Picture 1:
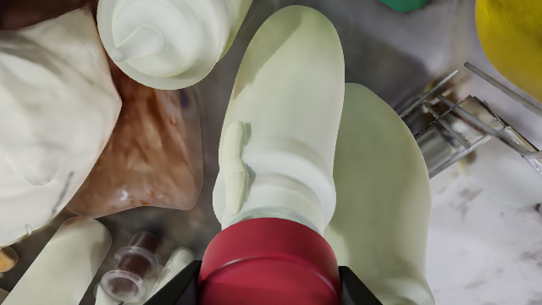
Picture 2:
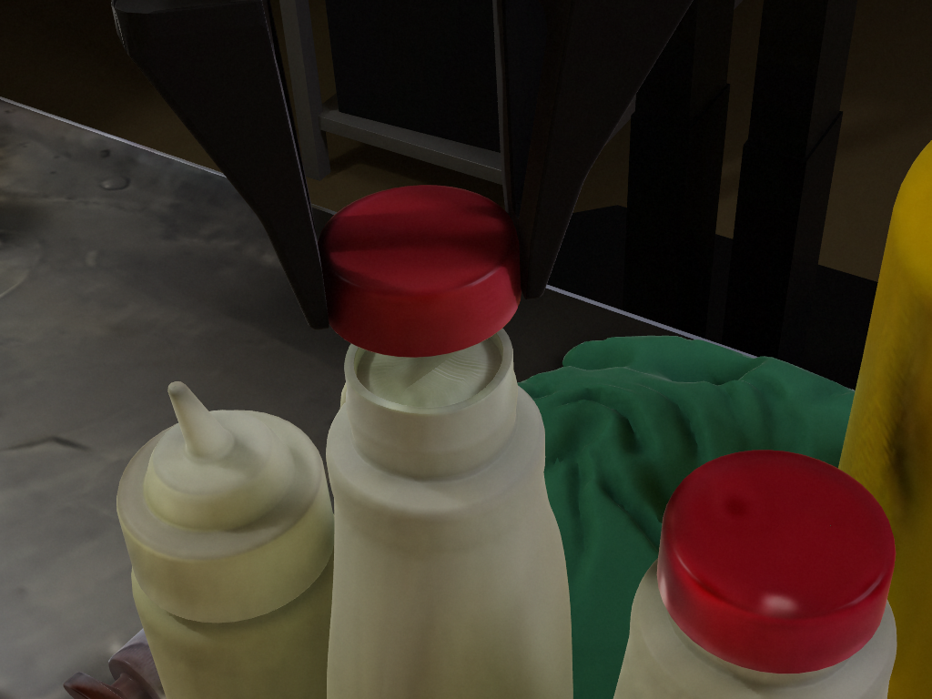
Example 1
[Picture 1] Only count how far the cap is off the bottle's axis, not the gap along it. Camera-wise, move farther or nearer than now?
Farther
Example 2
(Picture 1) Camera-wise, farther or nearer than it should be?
Nearer
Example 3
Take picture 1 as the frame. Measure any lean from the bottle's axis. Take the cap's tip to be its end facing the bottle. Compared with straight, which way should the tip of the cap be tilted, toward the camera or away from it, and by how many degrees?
Toward the camera, 2°
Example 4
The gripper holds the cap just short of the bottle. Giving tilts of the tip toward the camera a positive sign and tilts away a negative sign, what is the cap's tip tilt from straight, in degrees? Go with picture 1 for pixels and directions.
-2°
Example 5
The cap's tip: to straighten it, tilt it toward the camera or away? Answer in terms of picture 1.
Toward, by 2°.
